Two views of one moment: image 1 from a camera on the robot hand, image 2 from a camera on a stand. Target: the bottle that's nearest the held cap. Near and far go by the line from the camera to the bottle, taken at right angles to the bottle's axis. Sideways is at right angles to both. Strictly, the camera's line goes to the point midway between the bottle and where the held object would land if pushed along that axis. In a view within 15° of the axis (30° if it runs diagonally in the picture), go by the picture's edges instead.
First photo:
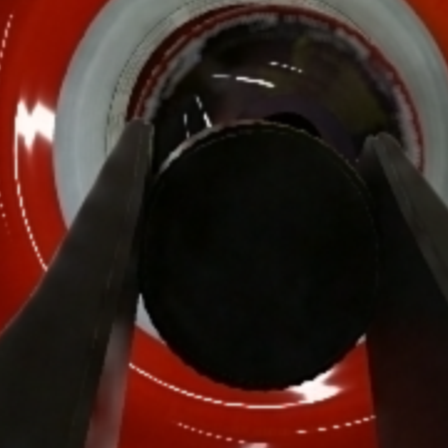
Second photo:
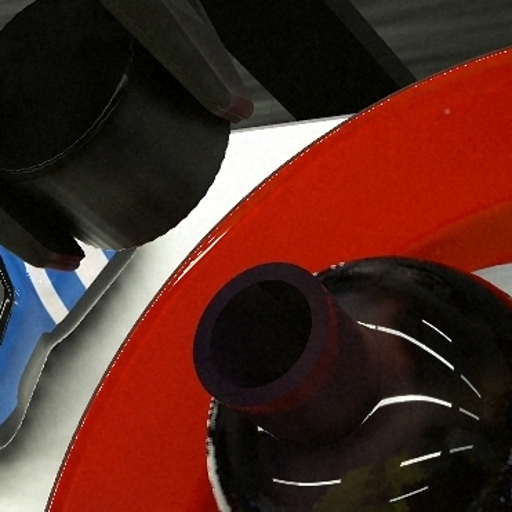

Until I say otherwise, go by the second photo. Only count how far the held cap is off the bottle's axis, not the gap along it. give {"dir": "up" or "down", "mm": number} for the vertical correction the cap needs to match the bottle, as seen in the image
{"dir": "down", "mm": 8.3}
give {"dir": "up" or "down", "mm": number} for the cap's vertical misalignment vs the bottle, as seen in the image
{"dir": "up", "mm": 8.3}
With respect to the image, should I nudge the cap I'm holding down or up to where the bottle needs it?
down
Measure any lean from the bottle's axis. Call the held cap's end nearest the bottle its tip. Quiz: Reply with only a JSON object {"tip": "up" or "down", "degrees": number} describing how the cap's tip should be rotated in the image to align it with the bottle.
{"tip": "down", "degrees": 3}
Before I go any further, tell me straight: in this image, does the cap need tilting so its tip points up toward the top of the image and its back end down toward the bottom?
No
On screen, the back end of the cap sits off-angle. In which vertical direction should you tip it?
Up
